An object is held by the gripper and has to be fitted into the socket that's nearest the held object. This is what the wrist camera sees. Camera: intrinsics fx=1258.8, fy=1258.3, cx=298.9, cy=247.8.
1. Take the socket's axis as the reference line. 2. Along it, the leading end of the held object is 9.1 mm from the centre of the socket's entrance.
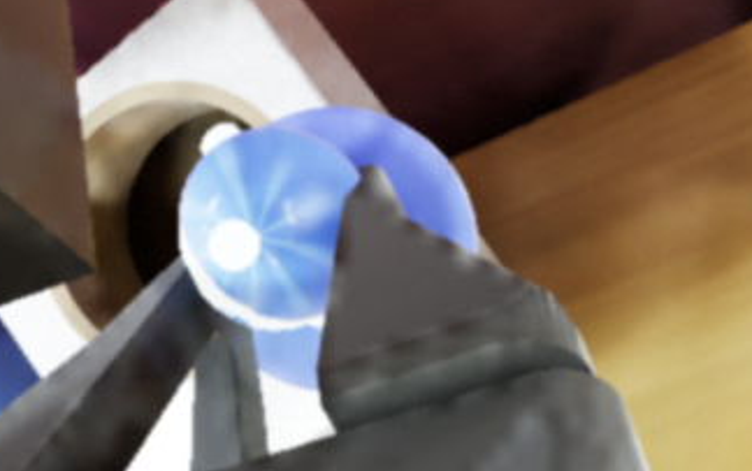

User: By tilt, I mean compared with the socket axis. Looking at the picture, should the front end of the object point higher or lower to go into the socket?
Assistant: higher
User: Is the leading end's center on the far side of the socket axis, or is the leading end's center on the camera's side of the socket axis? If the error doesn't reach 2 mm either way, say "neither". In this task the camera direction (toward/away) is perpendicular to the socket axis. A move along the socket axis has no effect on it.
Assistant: Camera's side
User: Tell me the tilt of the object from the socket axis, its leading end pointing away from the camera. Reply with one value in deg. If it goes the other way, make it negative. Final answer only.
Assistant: 1
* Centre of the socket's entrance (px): (173, 231)
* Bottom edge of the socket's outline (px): (194, 361)
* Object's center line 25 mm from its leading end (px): (297, 245)
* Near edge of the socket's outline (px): (299, 210)
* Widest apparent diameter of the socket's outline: 264 px
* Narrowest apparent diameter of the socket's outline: 245 px
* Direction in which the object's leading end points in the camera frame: [0.26, 0.03, 0.97]
